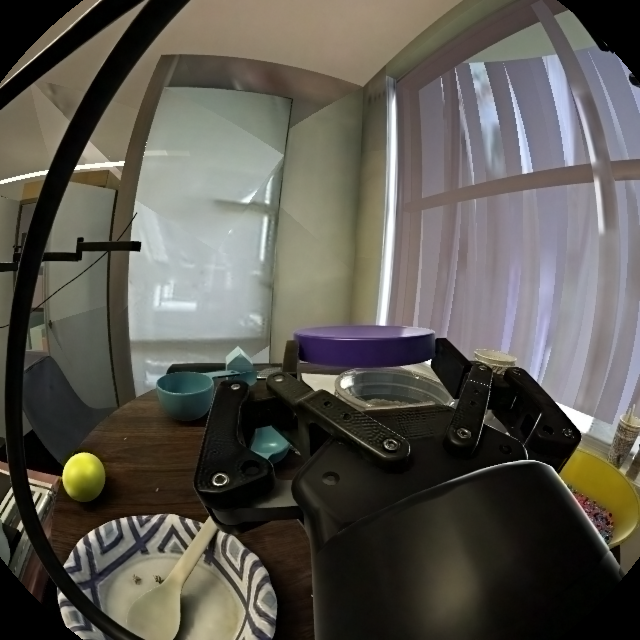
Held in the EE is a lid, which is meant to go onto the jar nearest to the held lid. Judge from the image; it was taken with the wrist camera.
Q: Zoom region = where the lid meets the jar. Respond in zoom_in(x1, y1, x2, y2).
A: zoom_in(160, 220, 500, 560)
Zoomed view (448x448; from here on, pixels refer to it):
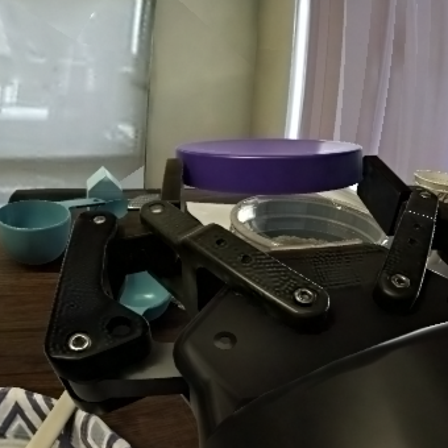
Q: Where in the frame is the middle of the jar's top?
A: [311, 216]
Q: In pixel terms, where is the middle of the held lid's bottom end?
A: [268, 173]
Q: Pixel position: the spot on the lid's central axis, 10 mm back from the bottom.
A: [268, 154]
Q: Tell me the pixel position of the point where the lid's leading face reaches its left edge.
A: [179, 171]
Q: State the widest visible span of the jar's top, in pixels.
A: 155
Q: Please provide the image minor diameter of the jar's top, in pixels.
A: 55
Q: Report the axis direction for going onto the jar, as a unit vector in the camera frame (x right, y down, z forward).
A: [-0.09, 0.99, 0.14]
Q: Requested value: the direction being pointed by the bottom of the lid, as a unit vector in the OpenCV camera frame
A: [0.01, 1.00, 0.05]
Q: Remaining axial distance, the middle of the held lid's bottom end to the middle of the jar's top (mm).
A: 23 mm
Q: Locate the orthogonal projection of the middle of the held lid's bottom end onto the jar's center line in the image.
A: [317, 175]
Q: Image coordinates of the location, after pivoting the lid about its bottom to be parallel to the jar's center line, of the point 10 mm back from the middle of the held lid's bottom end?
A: [271, 154]
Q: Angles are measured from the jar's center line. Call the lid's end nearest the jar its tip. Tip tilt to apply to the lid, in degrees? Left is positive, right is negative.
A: +7°
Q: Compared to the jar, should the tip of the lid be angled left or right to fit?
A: Left.
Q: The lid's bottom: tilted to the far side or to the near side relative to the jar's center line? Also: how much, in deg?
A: 4 degrees to the near side
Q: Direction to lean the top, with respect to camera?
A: Toward the camera.
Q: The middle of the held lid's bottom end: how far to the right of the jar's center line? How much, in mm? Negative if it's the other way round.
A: -25
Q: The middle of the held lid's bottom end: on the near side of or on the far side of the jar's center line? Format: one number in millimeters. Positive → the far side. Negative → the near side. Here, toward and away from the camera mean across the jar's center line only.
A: -10
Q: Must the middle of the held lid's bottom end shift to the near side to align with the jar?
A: no
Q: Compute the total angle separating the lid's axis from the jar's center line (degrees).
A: 8
